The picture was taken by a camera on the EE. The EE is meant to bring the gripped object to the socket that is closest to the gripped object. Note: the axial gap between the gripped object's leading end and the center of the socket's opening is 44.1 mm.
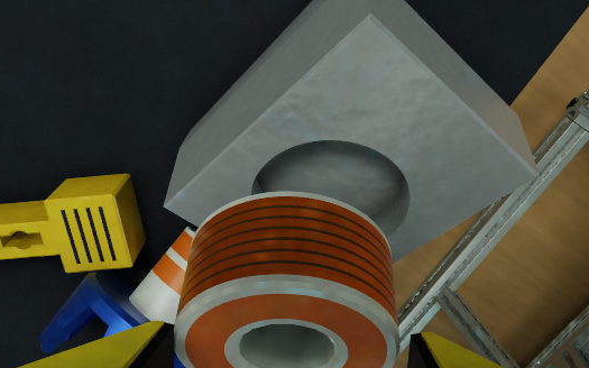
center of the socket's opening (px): (329, 203)
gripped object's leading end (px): (291, 261)
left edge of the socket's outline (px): (250, 200)
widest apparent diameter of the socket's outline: 159 px
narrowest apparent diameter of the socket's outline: 114 px
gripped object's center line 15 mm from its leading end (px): (288, 317)
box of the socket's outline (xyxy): [251, 140, 409, 255]
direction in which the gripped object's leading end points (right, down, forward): [0.02, -0.73, 0.69]
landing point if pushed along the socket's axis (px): (299, 137)
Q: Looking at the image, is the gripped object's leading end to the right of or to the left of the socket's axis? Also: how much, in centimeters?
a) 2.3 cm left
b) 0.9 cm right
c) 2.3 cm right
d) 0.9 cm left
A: d
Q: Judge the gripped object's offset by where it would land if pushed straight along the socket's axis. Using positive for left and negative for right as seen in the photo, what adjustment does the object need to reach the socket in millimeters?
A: -9 mm
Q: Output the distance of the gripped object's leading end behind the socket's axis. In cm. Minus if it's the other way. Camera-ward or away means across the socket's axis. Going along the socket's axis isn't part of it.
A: -2.5
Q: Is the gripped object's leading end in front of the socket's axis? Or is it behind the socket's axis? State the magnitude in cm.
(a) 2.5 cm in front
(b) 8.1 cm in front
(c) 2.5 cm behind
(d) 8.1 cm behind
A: a
